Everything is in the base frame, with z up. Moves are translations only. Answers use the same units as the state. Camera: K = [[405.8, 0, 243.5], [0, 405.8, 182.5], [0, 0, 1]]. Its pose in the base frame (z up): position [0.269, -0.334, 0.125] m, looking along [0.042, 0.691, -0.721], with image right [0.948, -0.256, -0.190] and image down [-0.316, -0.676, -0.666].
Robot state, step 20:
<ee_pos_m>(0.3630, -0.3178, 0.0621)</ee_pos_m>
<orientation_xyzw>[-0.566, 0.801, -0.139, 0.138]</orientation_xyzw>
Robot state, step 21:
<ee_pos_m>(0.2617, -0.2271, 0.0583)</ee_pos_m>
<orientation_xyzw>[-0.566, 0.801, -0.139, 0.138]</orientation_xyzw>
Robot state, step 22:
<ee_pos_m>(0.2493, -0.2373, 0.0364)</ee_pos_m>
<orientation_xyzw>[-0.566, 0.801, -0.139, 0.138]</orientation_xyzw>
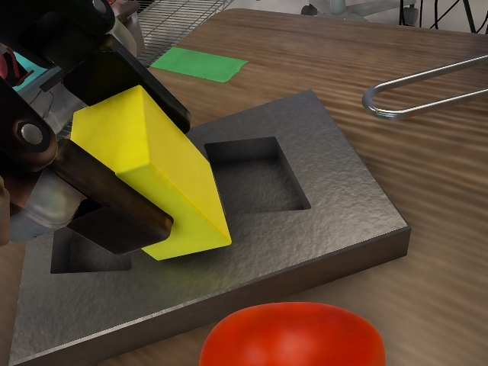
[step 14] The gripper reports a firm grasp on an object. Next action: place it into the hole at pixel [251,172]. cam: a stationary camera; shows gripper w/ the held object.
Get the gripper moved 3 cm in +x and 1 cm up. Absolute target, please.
(0.2793, -0.2373, 0.0464)
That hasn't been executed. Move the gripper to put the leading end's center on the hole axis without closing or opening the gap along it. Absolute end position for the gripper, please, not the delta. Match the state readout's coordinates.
(0.2759, -0.2257, 0.0364)
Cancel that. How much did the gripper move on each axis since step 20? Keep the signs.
(-0.1137, 0.0805, -0.0257)
